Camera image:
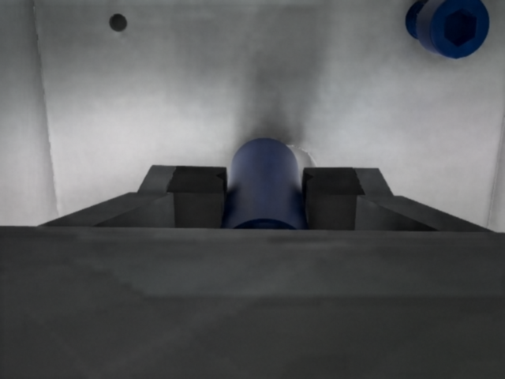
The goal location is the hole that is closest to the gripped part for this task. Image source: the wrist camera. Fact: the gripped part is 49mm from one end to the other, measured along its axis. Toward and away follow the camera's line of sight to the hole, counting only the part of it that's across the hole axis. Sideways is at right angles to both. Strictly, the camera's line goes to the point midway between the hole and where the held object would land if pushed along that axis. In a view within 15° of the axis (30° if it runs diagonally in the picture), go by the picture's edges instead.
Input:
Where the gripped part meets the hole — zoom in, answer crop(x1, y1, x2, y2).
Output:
crop(150, 100, 340, 290)
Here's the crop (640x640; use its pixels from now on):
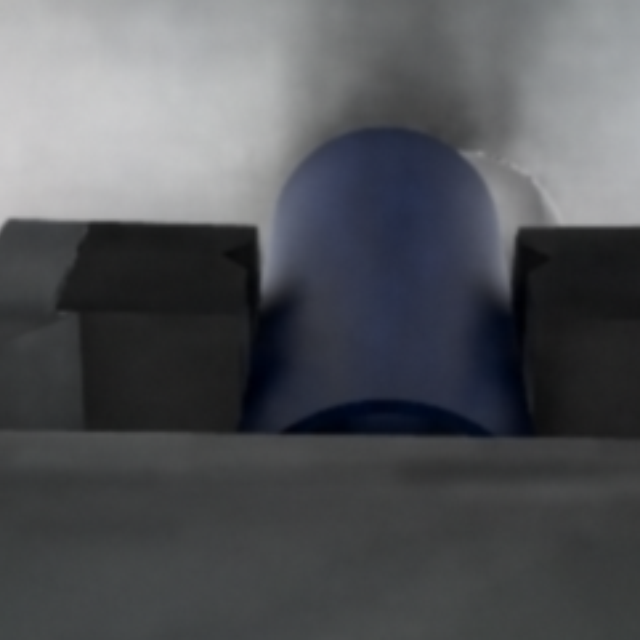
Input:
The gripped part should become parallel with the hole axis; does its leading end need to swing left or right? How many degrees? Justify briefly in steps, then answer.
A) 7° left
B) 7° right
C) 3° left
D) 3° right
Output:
Leading end at [385, 235]
30 mm back along its center line: [385, 402]
If it were straight, that would be at [454, 398]
The difference has a component of 64.4 px left
At about 17.72 px/mm, that's 64.4 / 17.72 = 3.6 mm
Its tail end leans asin(3.6 / 30) = 7° that way, so its leading end points right
Answer: A
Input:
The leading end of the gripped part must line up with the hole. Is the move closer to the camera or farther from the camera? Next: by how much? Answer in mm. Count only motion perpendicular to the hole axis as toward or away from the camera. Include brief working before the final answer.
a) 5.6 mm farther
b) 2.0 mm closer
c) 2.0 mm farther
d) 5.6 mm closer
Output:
Leading end at [385, 235], hole at [450, 266]
Gap along the axis ≈ 3.8 mm
Pushed straight in, it lands at [378, 219]
Its miss has a component of 72.7 px closer to the camera
Scale that way ≈ 12.94 px/mm
Offset = 72.7 / 12.94 = 5.6 mm
Answer: a
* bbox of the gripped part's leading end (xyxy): [271, 124, 499, 342]
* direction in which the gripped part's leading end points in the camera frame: [0.02, -0.34, 0.94]
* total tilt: 8°
